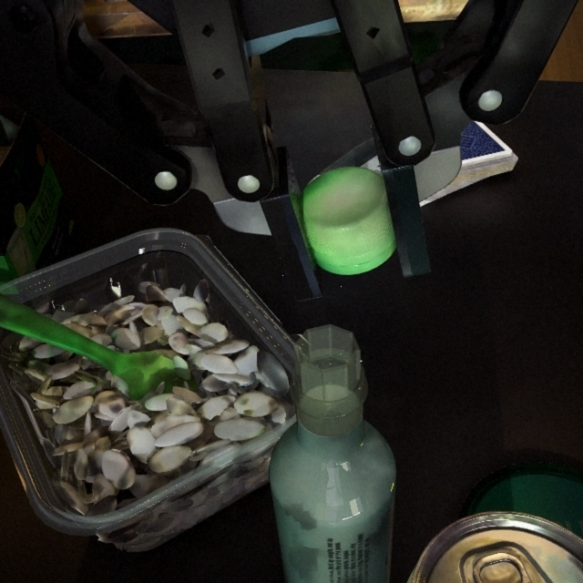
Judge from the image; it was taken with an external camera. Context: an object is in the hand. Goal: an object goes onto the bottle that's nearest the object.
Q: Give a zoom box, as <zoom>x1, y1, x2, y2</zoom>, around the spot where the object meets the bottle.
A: <zoom>210, 120, 520, 430</zoom>
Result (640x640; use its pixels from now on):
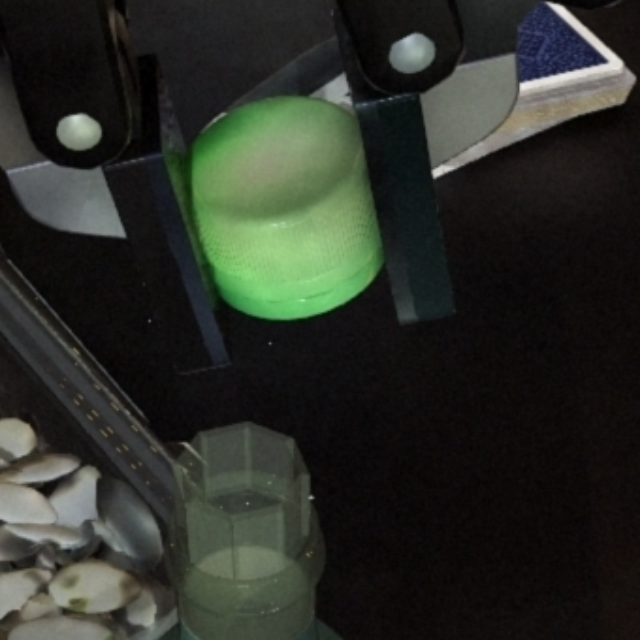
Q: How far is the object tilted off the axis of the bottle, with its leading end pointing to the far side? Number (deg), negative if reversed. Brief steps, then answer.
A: Leading end at (297,251)
10 mm back along its center line: (283,199)
If it were straight, that would be at (296,192)
The difference has a component of 5.1 px to the near side
At about 4.49 px/mm, that's 5.1 / 4.49 = 1.1 mm
Its tail end leans asin(1.1 / 10) = 6° that way, so its leading end points to the far side
=> 6
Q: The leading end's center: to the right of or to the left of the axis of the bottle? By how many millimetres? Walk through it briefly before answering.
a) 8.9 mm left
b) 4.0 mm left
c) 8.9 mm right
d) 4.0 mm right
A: Leading end at (297,251), bottle at (240,470)
Gap along the axis ≈ 36.3 mm
Pushed straight on, it lands at (298,436)
Its miss has a component of 58.6 px right
Scale that way ≈ 6.56 px/mm
Offset = 58.6 / 6.56 = 8.9 mm
=> c
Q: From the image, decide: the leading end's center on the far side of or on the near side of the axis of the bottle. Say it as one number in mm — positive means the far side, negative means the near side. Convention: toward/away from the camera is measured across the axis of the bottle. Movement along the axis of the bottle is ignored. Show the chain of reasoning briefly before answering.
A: Leading end at (297,251), bottle at (240,470)
Gap along the axis ≈ 36.3 mm
Pushed straight on, it lands at (298,436)
Its miss has a component of 32.4 px to the far side
Scale that way ≈ 4.75 px/mm
Offset = 32.4 / 4.75 = 6.8 mm
=> 6.8
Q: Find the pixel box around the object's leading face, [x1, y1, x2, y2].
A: [208, 188, 388, 320]
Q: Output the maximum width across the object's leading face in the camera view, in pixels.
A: 183 px
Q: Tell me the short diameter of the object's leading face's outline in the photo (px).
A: 127 px
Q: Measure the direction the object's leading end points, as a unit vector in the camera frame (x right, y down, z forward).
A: [0.25, 0.64, 0.73]
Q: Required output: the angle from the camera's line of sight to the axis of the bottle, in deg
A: 43°
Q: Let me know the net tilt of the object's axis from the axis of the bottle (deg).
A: 12°
